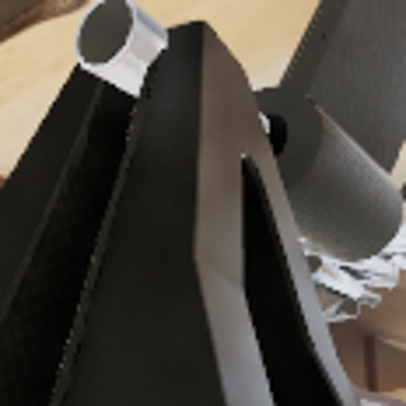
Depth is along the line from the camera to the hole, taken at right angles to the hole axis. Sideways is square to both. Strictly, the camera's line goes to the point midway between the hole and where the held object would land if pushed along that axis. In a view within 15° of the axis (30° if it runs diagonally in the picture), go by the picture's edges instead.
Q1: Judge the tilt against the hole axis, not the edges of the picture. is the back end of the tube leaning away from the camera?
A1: no
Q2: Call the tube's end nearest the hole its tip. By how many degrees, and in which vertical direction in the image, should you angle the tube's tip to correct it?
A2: 2.0° down
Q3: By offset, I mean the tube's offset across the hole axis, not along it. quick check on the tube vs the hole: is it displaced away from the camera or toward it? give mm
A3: toward the camera, 4.8 mm
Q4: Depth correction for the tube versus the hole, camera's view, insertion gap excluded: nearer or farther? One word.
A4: farther
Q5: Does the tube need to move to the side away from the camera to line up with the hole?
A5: Yes
